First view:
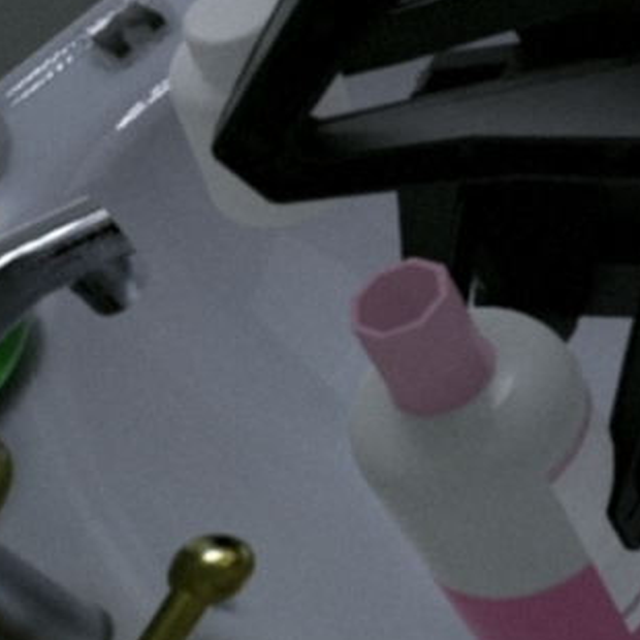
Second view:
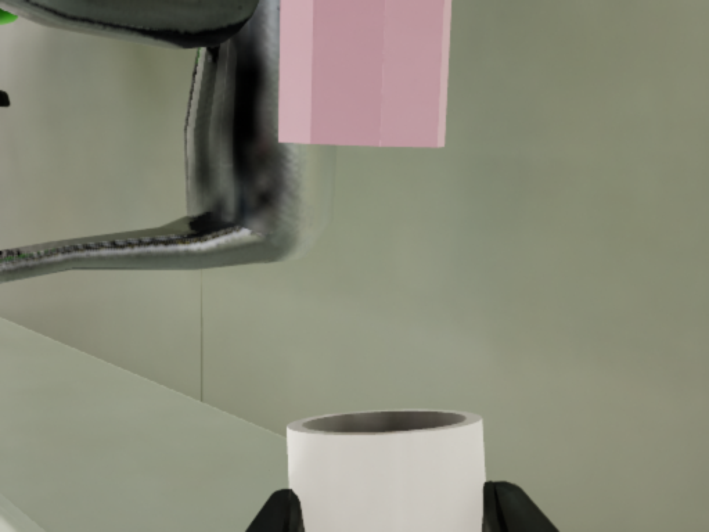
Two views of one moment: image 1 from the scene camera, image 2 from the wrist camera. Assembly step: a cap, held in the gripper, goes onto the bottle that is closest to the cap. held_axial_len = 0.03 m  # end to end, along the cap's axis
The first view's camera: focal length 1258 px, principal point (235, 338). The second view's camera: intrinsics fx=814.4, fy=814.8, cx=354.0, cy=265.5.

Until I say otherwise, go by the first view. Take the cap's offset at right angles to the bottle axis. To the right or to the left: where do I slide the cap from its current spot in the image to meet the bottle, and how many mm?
To the right, 5.1 mm
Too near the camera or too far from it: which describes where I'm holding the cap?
Too near the camera.
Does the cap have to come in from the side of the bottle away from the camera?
No
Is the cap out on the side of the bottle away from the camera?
No
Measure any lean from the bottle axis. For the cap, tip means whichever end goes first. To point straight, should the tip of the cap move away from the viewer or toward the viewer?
toward
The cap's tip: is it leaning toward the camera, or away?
away
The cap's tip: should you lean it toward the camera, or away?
toward
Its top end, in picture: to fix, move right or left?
left
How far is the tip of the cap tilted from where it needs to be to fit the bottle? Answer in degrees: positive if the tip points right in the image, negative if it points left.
-9°
